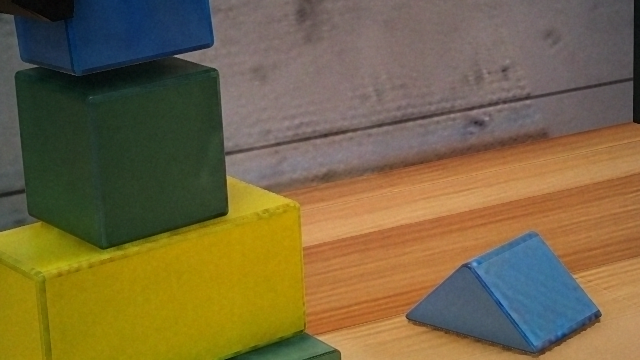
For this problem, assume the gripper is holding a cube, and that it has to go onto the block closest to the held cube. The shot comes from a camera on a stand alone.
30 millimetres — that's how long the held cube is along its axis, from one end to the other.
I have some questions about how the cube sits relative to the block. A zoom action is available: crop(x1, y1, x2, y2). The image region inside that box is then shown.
crop(0, 0, 350, 350)
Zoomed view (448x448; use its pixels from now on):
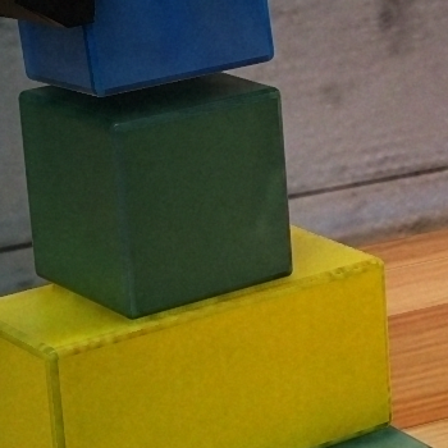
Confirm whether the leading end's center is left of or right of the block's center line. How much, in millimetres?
right, 0.4 mm
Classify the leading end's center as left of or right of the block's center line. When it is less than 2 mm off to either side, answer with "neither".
neither
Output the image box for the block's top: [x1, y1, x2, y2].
[13, 55, 284, 125]
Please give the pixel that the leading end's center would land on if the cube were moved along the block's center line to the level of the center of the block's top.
(150, 88)
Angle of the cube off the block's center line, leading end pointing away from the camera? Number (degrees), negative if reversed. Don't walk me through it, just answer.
-5
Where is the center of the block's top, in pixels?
(147, 88)
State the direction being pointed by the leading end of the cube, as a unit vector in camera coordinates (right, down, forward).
[0.12, 0.96, 0.23]
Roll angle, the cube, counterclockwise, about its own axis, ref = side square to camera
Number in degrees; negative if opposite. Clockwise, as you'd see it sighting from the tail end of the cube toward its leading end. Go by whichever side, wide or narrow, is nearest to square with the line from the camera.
22
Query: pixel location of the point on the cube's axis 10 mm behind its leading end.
(139, 5)
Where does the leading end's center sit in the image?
(149, 71)
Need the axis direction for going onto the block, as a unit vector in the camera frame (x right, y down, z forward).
[0.05, 0.95, 0.30]
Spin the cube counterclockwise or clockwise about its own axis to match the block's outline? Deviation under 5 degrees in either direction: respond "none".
counterclockwise
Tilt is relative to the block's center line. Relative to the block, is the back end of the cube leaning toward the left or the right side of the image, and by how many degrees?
Toward the left side, 4 degrees
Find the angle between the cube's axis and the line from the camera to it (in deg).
81 degrees
